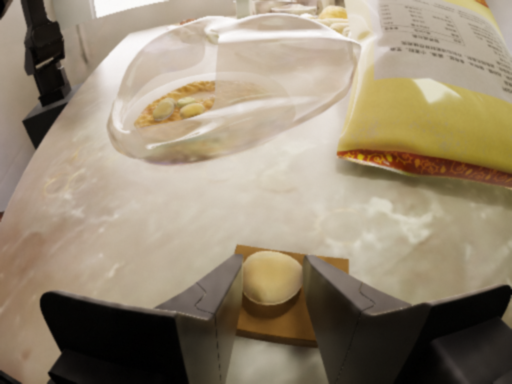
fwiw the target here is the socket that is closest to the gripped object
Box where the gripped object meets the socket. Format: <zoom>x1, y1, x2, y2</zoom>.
<zoom>200, 230, 320, 350</zoom>
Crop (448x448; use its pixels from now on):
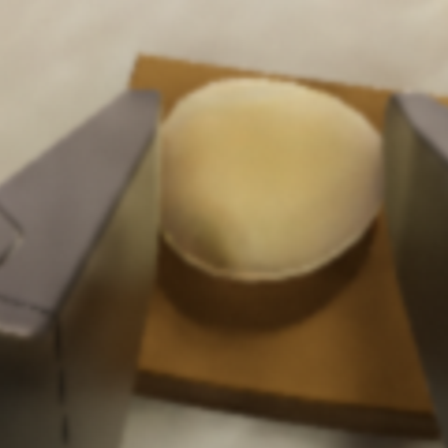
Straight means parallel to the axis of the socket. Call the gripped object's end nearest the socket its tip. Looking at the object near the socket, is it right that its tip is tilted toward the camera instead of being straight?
Yes
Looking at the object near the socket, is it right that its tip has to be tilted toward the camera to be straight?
No
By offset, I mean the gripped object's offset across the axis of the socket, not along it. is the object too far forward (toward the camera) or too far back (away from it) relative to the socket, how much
too far forward, 2.6 mm
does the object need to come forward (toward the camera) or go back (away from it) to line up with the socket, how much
back, 2.6 mm
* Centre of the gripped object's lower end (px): (264, 195)
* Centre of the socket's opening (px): (258, 227)
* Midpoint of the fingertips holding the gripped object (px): (254, 136)
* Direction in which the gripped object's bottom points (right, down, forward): [-0.03, 0.83, 0.56]
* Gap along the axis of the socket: 15.1 mm
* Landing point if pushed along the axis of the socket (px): (262, 245)
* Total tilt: 10 degrees
